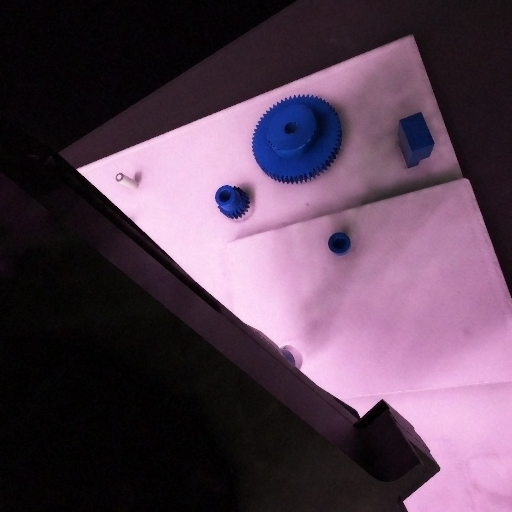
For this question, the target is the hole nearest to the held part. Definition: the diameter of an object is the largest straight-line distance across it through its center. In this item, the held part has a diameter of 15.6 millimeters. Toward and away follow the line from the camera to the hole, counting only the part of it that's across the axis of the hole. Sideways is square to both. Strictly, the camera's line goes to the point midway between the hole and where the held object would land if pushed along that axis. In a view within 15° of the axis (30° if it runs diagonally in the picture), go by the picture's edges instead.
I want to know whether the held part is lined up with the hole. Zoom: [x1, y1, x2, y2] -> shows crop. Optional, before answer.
[230, 290, 330, 390]
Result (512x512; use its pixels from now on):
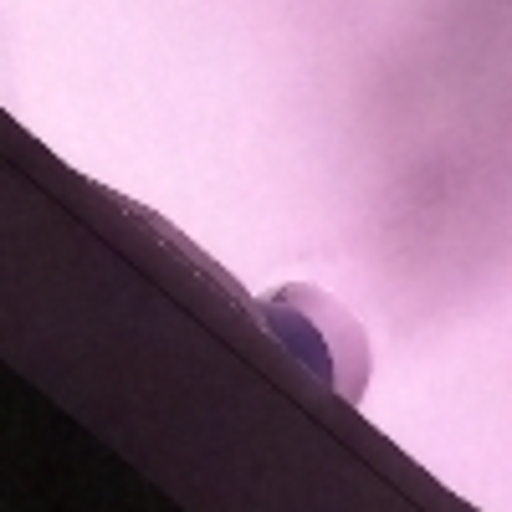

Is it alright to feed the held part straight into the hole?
No. Tilt the held part's back end 12° down in the image and 4° toward the camera, pivoting on its leading end. Shift the held part 3.2 mm away from the camera. Then guide it straight in.

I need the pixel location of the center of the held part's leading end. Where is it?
(264, 380)

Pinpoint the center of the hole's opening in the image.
(299, 356)

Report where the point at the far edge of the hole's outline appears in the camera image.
(238, 389)

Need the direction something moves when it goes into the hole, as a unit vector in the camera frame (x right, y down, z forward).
[0.33, 0.17, 0.93]

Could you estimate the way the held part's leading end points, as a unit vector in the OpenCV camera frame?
[0.47, 0.29, 0.83]

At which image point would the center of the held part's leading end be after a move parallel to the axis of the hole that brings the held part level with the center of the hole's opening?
(324, 346)
